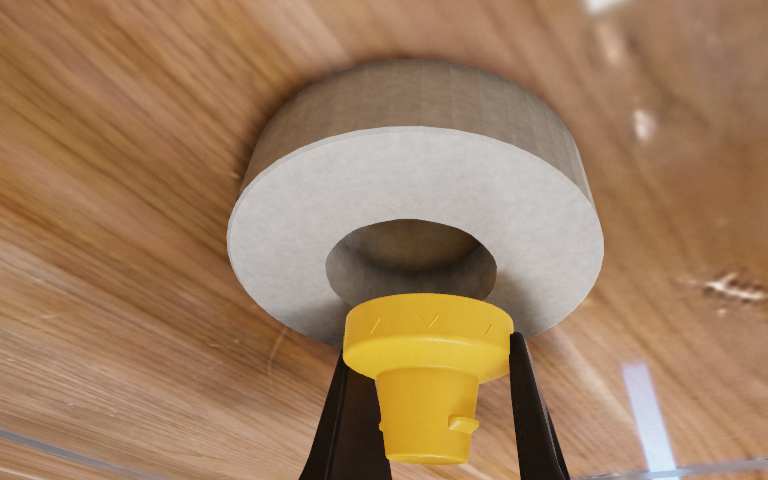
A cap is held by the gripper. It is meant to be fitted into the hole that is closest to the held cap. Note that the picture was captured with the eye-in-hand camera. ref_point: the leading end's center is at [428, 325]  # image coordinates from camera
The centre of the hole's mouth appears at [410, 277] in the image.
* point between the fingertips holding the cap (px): [437, 347]
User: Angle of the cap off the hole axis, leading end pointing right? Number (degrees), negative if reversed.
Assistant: 0
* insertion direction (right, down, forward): [0.06, -0.76, 0.65]
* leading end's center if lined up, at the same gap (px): [408, 315]
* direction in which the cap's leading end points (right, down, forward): [0.06, -0.87, 0.48]
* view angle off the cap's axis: 71°
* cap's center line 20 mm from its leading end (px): [427, 409]
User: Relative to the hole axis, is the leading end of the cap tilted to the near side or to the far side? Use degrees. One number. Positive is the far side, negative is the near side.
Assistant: -11
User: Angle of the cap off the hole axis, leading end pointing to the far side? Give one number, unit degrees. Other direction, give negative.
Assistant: -11
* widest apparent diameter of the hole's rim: 172 px
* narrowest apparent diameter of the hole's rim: 102 px
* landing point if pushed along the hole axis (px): [428, 287]
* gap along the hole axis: 11.4 mm
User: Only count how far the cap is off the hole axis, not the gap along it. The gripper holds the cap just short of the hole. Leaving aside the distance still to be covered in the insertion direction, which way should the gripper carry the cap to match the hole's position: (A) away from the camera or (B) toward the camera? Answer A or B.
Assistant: B
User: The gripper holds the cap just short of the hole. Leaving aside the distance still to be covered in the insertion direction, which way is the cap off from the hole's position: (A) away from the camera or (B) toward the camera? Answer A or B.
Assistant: A
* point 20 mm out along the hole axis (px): [407, 347]
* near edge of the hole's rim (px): [409, 218]
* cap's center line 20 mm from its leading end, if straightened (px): [427, 404]
